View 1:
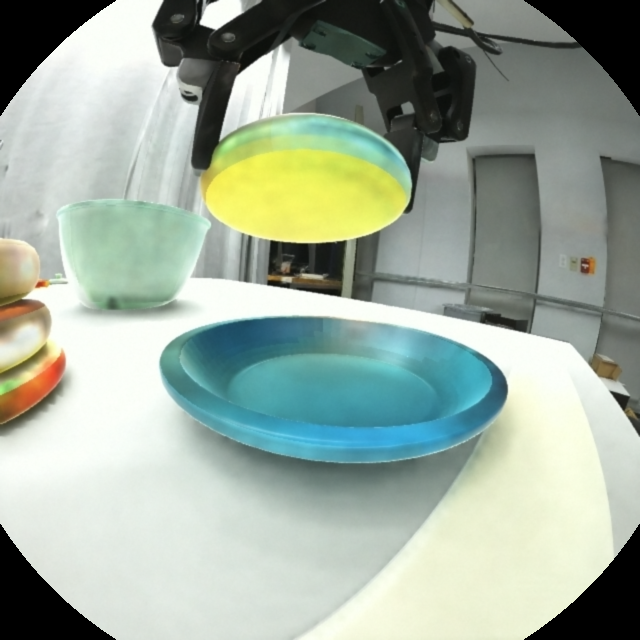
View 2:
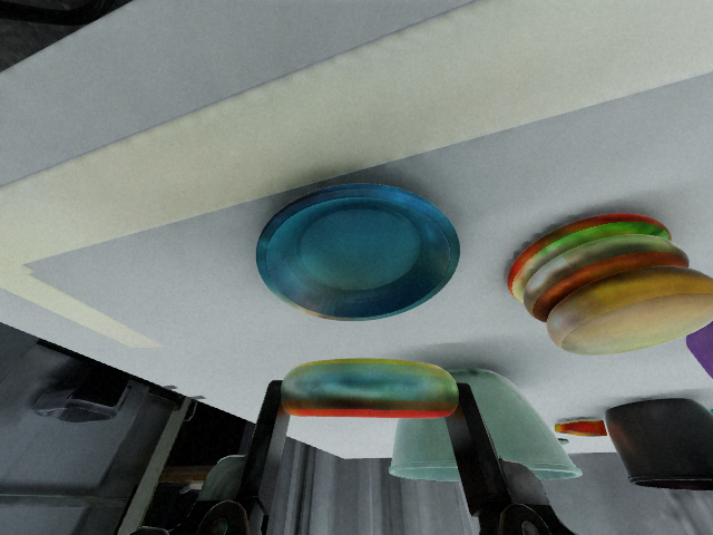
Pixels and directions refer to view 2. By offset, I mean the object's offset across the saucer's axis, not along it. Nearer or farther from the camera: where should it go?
nearer

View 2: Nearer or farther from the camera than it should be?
farther

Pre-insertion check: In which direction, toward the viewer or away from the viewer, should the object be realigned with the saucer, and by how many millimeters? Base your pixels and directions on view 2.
Toward the viewer, 22 mm

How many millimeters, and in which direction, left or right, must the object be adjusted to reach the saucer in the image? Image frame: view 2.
5 mm, left

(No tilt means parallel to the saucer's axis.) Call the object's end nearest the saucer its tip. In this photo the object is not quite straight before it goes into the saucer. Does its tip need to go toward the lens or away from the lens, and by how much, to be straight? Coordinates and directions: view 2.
Away from the lens, 13.8°
